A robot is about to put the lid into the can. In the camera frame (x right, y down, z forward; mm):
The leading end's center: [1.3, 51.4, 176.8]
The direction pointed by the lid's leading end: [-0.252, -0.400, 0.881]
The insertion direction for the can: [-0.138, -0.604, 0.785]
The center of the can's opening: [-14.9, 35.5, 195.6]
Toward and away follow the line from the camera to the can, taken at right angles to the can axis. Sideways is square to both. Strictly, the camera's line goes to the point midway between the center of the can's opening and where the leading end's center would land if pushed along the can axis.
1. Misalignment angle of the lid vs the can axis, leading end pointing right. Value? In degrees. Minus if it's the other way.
-8

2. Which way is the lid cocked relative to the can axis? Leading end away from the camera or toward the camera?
away

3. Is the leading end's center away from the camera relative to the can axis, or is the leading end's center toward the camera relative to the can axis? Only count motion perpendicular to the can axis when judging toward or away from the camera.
away

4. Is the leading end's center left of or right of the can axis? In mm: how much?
right, 12 mm
